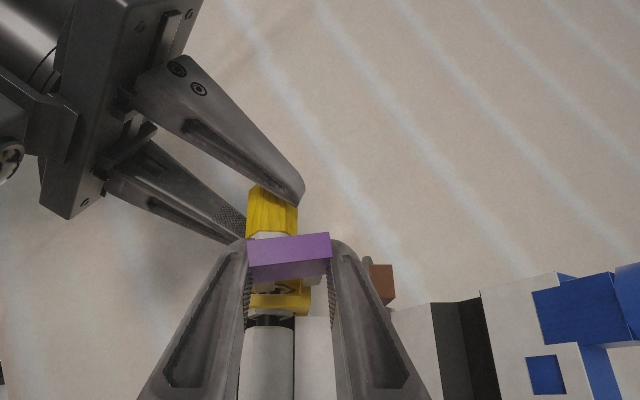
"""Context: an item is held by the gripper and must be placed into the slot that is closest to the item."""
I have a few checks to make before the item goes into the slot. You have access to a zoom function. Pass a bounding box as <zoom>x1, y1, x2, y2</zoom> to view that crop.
<zoom>190, 190, 350, 350</zoom>
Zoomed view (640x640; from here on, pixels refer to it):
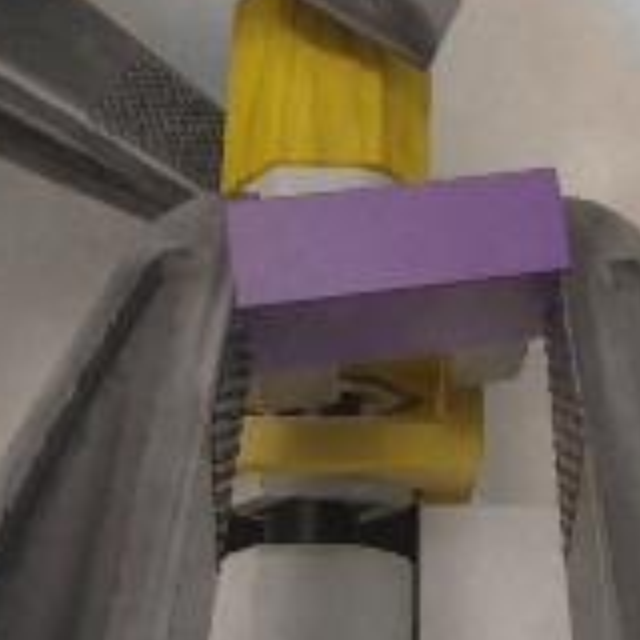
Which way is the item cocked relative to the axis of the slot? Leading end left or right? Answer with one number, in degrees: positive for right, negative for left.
0
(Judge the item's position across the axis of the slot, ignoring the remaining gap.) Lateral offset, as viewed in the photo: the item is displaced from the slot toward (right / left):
Right
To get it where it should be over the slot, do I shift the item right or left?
left
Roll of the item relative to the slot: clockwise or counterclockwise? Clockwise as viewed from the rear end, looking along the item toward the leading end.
counterclockwise
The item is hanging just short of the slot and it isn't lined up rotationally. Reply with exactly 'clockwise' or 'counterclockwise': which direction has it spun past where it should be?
counterclockwise
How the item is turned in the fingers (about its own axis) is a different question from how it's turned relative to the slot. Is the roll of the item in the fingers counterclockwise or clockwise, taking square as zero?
counterclockwise
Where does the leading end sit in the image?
(388, 384)
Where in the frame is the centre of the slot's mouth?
(314, 387)
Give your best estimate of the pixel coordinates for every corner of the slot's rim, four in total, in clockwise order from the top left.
(185, 353), (445, 355), (445, 421), (179, 420)
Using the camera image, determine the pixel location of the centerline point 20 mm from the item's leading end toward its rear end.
(392, 324)
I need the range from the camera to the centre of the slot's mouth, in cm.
15.3 cm
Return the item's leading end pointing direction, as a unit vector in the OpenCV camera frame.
[-0.09, 0.44, 0.89]
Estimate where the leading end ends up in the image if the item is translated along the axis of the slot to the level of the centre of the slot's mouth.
(387, 386)
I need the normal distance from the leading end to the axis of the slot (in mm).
6.9
